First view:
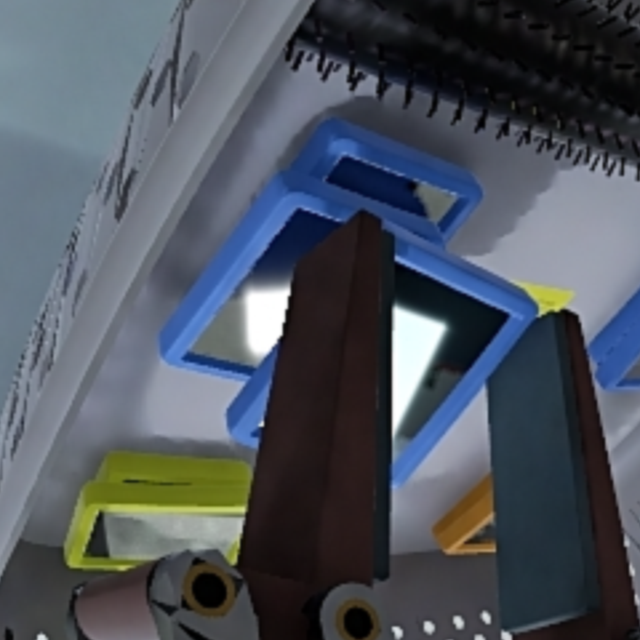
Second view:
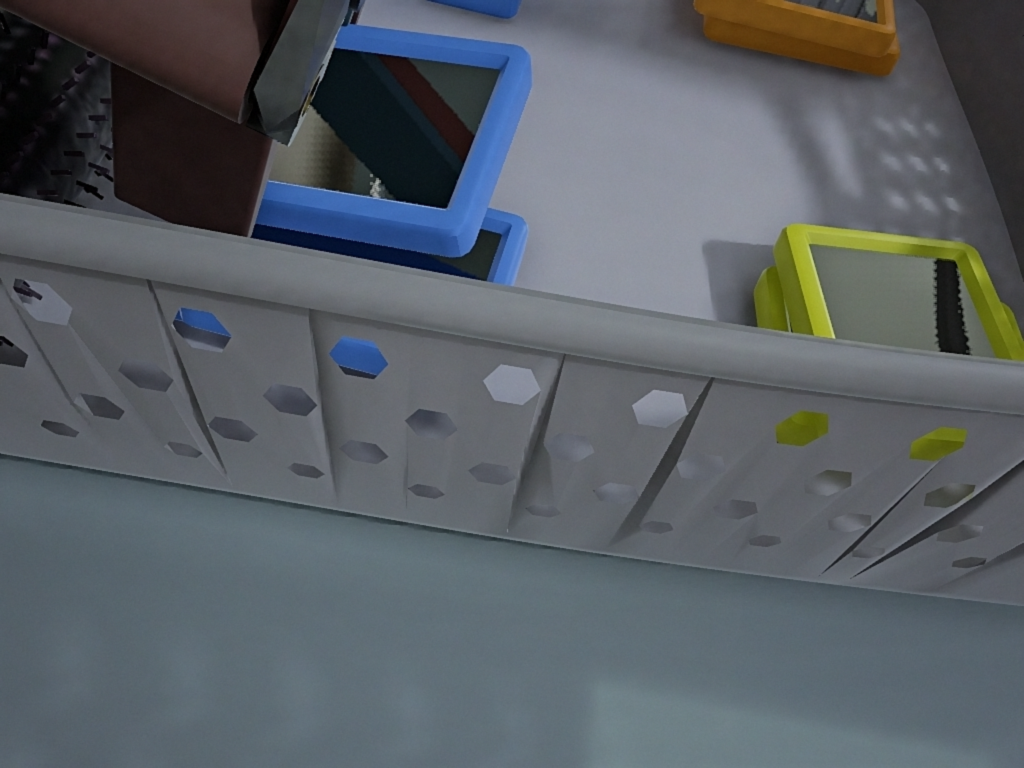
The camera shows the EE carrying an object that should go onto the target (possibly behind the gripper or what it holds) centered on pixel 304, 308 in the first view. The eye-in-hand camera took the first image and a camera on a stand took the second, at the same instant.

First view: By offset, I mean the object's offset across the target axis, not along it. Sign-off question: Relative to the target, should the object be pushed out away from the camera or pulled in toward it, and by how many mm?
In toward the camera, 4.1 mm
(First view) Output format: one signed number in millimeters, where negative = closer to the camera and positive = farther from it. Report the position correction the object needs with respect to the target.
-4.1
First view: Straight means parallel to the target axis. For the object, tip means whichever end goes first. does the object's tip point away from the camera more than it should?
yes
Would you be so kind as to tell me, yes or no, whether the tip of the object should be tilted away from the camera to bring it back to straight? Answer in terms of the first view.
No
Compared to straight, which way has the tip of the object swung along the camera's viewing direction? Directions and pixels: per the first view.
Away from the camera
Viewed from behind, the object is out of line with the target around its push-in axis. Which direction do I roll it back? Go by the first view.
Counterclockwise
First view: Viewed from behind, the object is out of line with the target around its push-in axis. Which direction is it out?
Clockwise
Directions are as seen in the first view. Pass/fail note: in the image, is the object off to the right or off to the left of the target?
Off to the right
